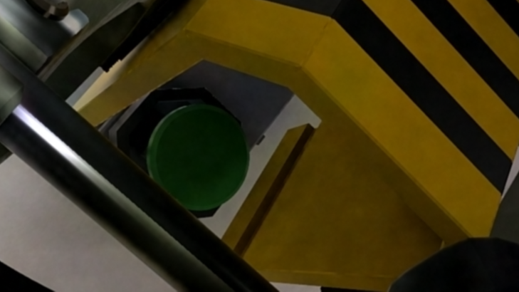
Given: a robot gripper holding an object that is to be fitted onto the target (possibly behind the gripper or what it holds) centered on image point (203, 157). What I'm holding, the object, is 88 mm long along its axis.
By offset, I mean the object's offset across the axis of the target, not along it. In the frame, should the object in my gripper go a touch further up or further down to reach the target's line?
down
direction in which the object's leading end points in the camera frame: [-0.46, 0.25, 0.85]
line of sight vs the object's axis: 28°
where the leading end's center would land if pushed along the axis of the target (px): [177, 136]

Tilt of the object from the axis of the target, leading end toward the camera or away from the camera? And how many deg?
toward, 8°

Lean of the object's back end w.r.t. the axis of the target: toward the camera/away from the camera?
away

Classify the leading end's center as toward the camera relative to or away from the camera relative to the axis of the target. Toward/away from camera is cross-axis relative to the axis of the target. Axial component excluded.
toward

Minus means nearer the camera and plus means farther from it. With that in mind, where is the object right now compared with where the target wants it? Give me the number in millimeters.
-8.7 mm

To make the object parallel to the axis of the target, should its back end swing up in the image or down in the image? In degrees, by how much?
down, 12°

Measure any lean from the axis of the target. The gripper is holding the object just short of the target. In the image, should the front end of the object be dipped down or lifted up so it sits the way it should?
up
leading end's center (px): [188, 136]
